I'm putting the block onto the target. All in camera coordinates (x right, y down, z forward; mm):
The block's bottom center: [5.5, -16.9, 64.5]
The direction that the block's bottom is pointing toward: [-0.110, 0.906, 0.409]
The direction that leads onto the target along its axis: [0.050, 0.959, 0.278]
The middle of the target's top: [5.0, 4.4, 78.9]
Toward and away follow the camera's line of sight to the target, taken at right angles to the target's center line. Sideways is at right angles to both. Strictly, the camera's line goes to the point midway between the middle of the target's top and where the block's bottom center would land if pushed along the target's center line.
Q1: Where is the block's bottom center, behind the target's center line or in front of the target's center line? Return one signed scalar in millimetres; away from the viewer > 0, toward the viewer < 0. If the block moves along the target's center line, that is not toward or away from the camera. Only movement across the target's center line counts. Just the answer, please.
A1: -8

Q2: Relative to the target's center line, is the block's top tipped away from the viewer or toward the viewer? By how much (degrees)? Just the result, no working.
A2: Toward, 8°

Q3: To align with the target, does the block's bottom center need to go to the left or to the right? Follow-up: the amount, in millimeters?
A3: Left, 2 mm

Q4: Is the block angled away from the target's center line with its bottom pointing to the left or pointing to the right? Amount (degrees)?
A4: Left, 10°
